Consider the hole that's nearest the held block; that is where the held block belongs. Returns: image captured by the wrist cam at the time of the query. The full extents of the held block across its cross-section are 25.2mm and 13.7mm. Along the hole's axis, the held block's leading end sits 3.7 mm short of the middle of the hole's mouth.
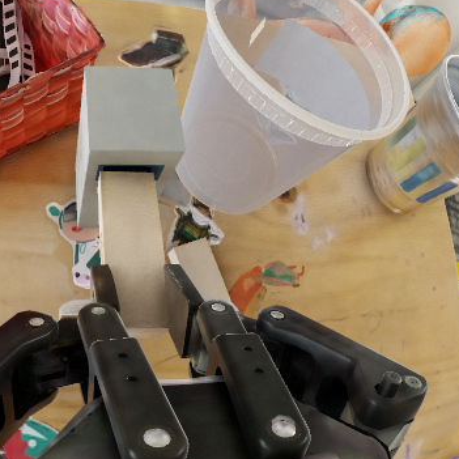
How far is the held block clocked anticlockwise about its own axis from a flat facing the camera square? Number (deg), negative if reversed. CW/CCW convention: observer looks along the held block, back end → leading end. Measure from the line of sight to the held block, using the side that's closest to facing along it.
-10.4
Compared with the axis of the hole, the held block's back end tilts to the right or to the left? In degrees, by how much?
0.5° right
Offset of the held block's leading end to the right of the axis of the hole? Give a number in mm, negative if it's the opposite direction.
-2.3
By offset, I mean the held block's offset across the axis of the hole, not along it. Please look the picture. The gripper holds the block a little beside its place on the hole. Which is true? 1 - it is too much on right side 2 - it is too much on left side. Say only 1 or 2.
2
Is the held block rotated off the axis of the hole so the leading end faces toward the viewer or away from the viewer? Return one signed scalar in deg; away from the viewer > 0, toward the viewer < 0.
+12.7
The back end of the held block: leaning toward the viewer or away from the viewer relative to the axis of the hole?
toward
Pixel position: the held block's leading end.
(125, 180)
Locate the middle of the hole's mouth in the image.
(129, 172)
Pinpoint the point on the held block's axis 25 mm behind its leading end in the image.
(129, 225)
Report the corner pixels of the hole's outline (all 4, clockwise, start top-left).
(103, 166), (159, 166), (152, 179), (100, 179)
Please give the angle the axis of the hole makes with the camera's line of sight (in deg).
64.6
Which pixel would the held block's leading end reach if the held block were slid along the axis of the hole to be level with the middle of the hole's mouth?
(124, 173)
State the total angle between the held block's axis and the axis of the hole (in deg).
12.7
